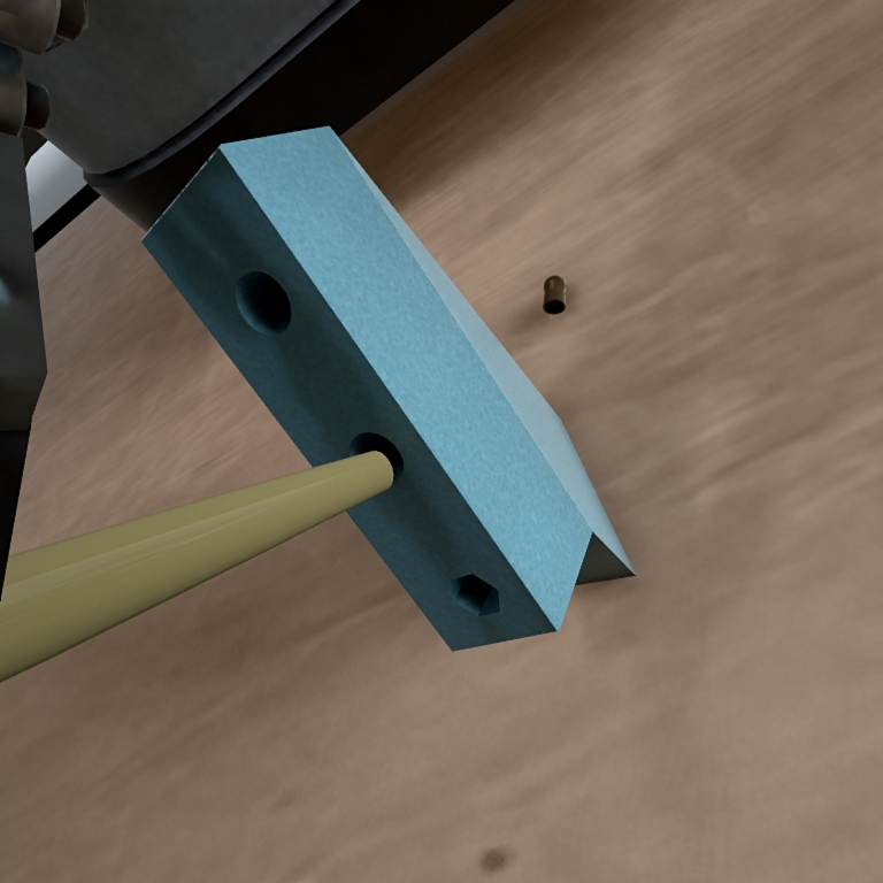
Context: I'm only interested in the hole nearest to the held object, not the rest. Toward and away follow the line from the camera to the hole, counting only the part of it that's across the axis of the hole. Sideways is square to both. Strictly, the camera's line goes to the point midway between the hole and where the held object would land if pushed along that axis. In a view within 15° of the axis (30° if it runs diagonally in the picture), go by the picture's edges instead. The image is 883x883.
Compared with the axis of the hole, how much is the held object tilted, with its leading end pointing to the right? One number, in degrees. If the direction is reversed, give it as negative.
20
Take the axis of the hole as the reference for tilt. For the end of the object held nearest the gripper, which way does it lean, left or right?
left
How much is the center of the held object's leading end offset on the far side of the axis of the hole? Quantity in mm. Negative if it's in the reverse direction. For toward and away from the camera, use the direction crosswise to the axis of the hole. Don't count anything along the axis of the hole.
0.5
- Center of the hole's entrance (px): (376, 459)
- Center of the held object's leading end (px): (378, 470)
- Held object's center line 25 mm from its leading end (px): (279, 509)
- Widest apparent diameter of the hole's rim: 62 px
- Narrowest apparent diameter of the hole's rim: 44 px
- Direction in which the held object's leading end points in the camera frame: [0.62, -0.24, 0.75]
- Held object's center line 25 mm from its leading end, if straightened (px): (310, 545)
